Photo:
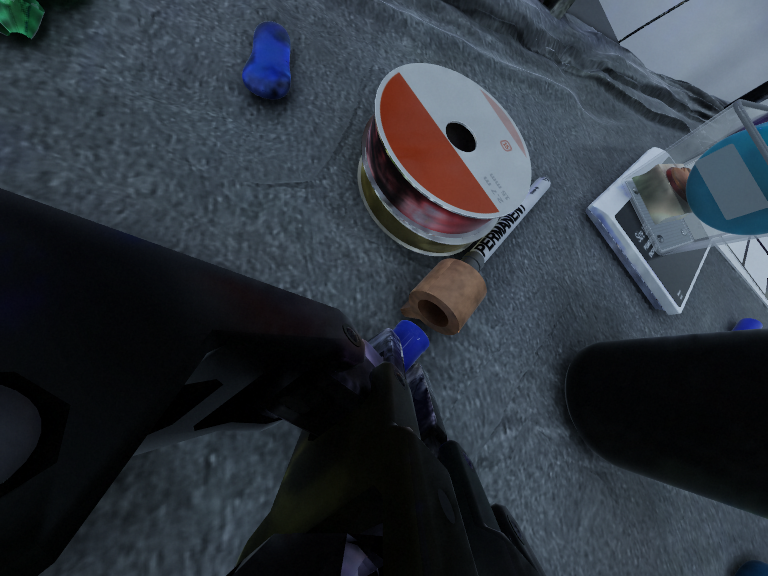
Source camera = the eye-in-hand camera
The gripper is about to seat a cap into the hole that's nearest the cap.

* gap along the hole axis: 14.5 mm
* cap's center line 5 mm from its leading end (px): [408, 340]
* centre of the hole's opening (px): [432, 313]
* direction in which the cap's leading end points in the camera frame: [0.66, -0.62, 0.42]
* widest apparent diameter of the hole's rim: 37 px
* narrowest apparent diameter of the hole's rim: 17 px
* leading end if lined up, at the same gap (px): [414, 334]
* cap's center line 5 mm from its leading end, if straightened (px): [408, 340]
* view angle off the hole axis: 62°
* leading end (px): [415, 332]
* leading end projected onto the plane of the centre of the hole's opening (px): [432, 311]
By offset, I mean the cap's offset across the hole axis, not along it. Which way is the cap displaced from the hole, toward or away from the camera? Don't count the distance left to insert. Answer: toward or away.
toward
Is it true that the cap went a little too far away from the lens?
No
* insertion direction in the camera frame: [0.65, -0.63, 0.42]
